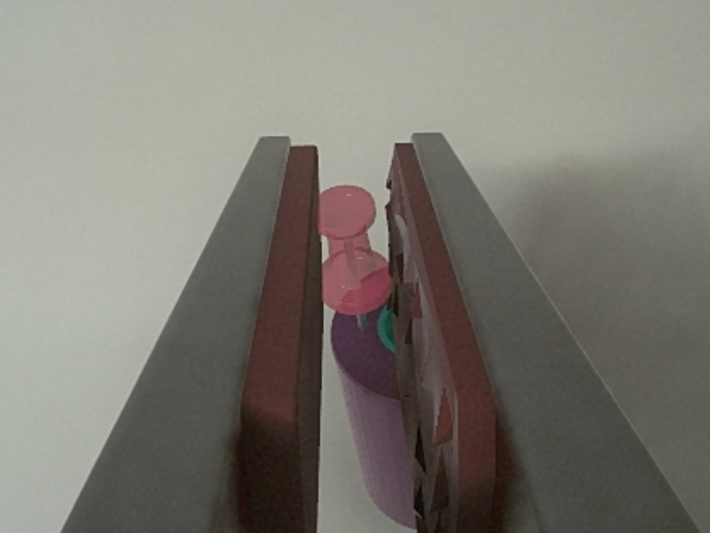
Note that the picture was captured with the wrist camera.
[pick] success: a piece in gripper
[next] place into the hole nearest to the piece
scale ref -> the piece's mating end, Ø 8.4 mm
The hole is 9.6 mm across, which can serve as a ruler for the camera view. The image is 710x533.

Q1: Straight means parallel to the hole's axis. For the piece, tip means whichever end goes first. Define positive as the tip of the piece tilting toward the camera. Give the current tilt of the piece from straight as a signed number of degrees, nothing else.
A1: -4
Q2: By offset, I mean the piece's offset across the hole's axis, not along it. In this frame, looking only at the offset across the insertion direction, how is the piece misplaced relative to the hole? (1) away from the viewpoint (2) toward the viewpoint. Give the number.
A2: 2
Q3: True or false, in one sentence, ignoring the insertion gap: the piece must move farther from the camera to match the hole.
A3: True, it must move farther from the camera.
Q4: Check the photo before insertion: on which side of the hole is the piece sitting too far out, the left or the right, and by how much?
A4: The left, 7.4 mm
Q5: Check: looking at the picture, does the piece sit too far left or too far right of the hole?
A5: Too far left
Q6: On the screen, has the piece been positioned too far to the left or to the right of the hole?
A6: It has been positioned too far to the left.
